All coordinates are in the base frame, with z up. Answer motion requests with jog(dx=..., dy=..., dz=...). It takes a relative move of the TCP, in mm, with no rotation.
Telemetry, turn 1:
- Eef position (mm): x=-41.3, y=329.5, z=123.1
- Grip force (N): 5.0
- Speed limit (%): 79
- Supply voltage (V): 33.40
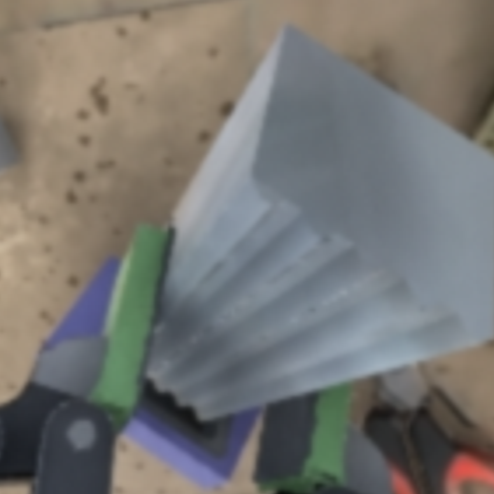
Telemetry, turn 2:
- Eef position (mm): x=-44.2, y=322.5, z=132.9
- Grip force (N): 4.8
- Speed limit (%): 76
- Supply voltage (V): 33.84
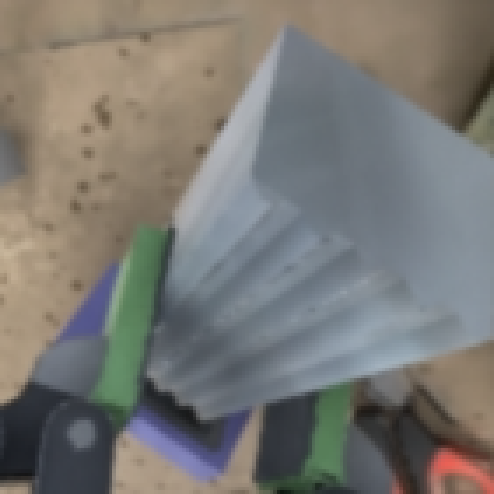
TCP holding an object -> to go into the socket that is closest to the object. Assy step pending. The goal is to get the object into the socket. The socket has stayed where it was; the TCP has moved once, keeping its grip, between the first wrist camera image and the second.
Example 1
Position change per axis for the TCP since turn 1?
x=-2.9, y=-7.0, z=9.8
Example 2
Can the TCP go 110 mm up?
jog(dx=0.0, dy=0.0, dz=110.0)
